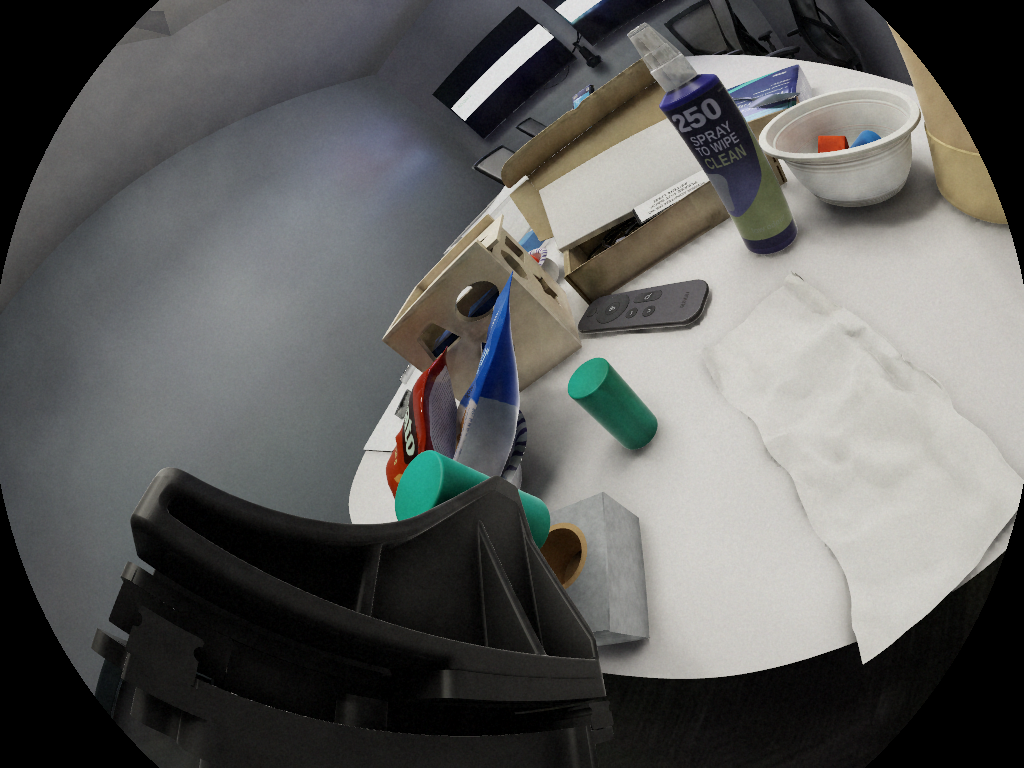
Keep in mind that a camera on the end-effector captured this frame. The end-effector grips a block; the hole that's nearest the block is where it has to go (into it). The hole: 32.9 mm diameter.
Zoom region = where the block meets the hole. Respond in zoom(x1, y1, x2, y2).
zoom(340, 390, 610, 660)
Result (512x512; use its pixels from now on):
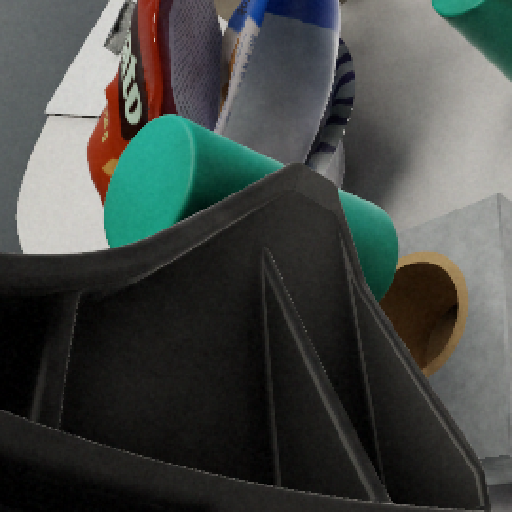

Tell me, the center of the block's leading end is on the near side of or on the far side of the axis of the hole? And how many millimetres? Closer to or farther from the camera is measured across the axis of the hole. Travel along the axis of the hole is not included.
0.4 mm to the near side

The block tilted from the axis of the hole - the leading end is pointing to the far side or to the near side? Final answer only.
Far side

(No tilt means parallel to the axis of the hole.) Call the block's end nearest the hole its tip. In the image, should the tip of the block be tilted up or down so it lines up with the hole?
down

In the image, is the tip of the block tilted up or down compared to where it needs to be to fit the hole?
up

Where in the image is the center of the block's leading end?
(351, 260)

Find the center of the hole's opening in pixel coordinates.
(406, 318)

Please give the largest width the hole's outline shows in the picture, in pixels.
122

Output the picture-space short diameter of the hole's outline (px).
89

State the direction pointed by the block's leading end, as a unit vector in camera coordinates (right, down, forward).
[0.66, 0.47, 0.58]

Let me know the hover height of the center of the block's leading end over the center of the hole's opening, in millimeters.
27.2

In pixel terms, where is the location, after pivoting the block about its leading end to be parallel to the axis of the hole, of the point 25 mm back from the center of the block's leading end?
(274, 218)

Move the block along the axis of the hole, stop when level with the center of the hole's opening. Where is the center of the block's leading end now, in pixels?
(420, 295)
